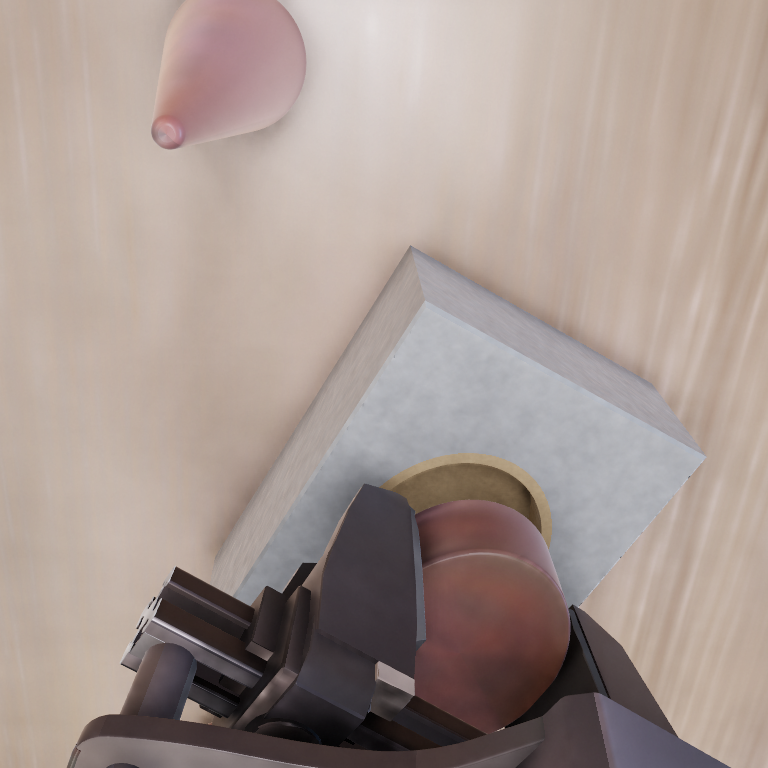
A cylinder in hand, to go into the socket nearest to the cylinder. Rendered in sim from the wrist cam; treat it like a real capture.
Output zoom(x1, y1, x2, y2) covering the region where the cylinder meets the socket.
zoom(230, 358, 640, 768)
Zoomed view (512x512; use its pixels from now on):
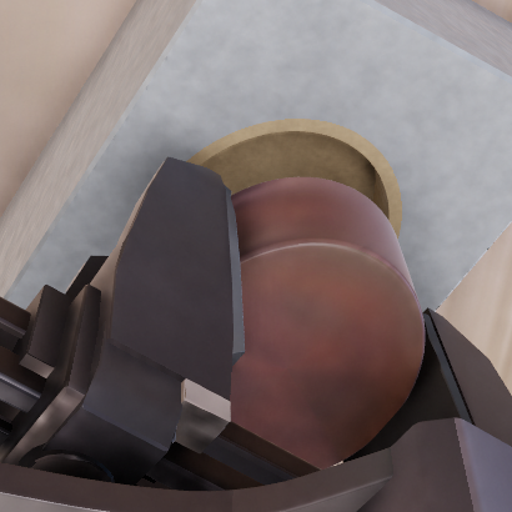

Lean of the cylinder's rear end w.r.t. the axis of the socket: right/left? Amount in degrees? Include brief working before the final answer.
Leading end at (276, 293)
10 mm back along its center line: (282, 334)
If it were straight, that would be at (285, 339)
The difference has a component of 2.1 px left
At about 7.2 px/mm, that's 2.1 / 7.2 = 0.3 mm
Its rear end leans asin(0.3 / 10) = 2° that way, so its leading end points right
Answer: Left, 2 degrees

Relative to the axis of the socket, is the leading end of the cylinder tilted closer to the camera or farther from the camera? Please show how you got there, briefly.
If it were straight, the cylinder would be seen about 40° from end-on
It's seen about 34° from end-on
Its rear end leans 40 - 34 = 6° closer to the camera, so its leading end points farther from the camera
Answer: Farther

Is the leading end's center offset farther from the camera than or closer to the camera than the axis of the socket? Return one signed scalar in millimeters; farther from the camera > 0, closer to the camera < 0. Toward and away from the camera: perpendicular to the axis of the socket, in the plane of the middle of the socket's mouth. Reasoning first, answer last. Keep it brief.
Leading end at (276, 293), socket at (267, 243)
Gap along the axis ≈ 11.6 mm
Pushed straight in, it lands at (267, 245)
Its miss has a component of 2.0 px farther from the camera
Scale that way ≈ 5.18 px/mm
Offset = 2.0 / 5.18 = 0.4 mm
Answer: 0.4
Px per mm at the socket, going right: 6.4
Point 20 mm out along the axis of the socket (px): (283, 329)
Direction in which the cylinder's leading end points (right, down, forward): [-0.01, -0.36, 0.93]
